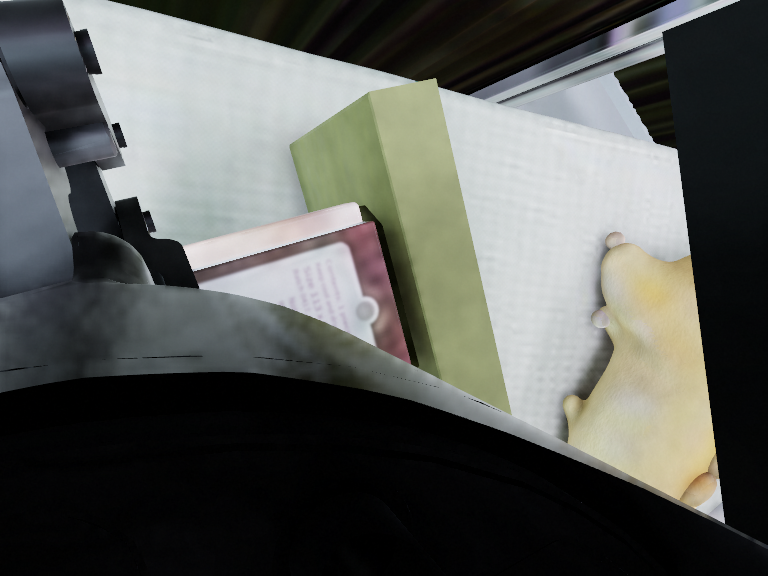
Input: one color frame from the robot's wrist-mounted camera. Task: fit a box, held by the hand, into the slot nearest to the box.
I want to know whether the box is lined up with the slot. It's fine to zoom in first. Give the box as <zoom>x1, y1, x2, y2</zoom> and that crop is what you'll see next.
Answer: <zoom>190, 110, 530, 450</zoom>
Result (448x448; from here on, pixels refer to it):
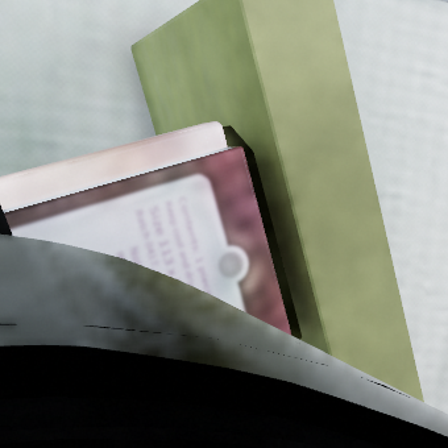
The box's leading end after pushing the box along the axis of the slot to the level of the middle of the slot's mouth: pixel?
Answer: [278, 236]
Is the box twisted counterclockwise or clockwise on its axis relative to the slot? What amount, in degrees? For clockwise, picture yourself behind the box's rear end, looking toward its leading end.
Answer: 0 degrees
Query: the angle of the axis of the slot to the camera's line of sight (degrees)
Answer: 68 degrees
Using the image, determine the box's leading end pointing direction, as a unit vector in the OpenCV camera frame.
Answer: [0.87, -0.31, 0.38]
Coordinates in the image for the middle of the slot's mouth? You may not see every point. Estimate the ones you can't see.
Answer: [261, 242]
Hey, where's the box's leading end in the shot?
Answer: [253, 245]
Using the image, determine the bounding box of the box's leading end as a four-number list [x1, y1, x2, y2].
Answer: [210, 120, 293, 358]
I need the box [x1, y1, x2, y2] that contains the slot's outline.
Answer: [219, 125, 300, 349]
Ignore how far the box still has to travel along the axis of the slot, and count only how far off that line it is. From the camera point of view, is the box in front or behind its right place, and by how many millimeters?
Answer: In front, 13.2 mm
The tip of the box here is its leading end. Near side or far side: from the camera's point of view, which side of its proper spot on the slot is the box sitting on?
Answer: Near side
